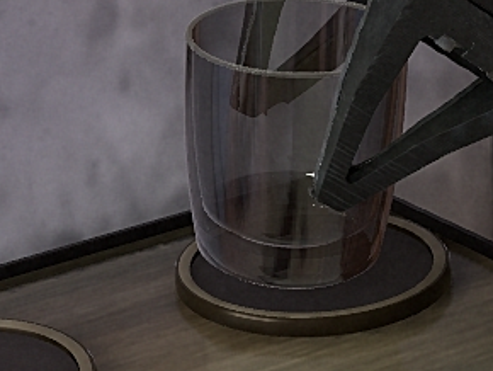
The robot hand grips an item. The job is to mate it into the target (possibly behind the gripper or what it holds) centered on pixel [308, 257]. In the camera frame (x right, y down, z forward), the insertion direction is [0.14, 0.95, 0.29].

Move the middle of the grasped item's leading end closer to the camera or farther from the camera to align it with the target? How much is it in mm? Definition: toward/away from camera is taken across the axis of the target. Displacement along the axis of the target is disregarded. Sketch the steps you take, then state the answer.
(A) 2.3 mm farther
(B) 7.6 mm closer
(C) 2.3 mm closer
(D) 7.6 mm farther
Leading end at (286, 244), target at (308, 257)
Gap along the axis ≈ 6.3 mm
Pushed straight in, it lands at (288, 261)
Its miss has a component of 2.8 px closer to the camera
Scale that way ≈ 1.2 px/mm
Offset = 2.8 / 1.2 = 2.3 mm
=> A
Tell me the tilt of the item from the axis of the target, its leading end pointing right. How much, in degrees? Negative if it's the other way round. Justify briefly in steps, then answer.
Leading end at (286, 244)
50 mm back along its center line: (292, 113)
If it were straight, that would be at (275, 107)
The difference has a component of 15.9 px right
At about 3.07 px/mm, that's 15.9 / 3.07 = 5.2 mm
Its upper end leans asin(5.2 / 50) = 6° that way, so its leading end points left
=> -6
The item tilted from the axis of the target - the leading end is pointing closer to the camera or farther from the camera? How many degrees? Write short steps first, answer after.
If it were straight, the item would be seen about 66° from end-on
It's seen about 61° from end-on
Its upper end leans 66 - 61 = 5° closer to the camera, so its leading end points farther from the camera
=> Farther, 5°
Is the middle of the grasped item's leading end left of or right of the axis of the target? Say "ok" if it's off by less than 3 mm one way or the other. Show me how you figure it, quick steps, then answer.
Leading end at (286, 244), target at (308, 257)
Gap along the axis ≈ 6.3 mm
Pushed straight in, it lands at (288, 261)
Its miss has a component of 20.7 px left
Scale that way ≈ 2.95 px/mm
Offset = 20.7 / 2.95 = 7.0 mm
=> Left
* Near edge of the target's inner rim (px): (313, 311)
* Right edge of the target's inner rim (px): (434, 251)
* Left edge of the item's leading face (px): (196, 241)
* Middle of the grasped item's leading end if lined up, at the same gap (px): (307, 240)
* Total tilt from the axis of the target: 8°
